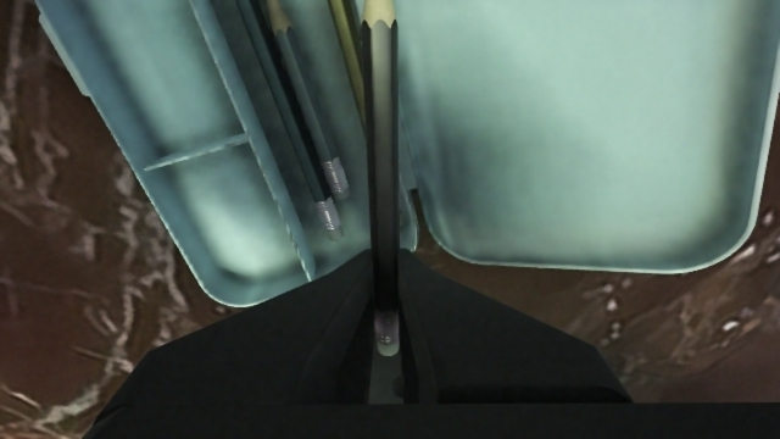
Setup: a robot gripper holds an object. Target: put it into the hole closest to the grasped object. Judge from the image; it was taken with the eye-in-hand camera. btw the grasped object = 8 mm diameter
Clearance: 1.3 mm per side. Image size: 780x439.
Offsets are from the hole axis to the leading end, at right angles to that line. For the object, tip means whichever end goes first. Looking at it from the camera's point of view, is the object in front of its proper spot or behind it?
front

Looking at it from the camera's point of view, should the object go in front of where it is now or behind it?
behind

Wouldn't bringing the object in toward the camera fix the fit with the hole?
No

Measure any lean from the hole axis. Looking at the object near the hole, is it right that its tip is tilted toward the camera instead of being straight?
No

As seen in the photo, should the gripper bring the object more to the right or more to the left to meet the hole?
It should bring it more to the right.

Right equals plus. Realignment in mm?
2.2 mm

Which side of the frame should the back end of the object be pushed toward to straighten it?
Left

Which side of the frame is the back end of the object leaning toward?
Right

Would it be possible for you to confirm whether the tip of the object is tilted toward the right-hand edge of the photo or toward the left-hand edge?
It is tilted toward the left-hand edge.
